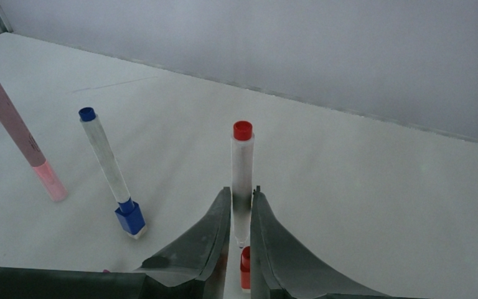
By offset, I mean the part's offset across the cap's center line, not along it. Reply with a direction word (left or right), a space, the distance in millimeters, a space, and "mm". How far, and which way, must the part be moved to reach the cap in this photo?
right 4.8 mm

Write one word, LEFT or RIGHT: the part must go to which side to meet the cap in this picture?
RIGHT

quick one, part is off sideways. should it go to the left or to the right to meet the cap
to the right

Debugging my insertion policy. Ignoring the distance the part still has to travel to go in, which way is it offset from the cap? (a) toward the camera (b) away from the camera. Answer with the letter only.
b
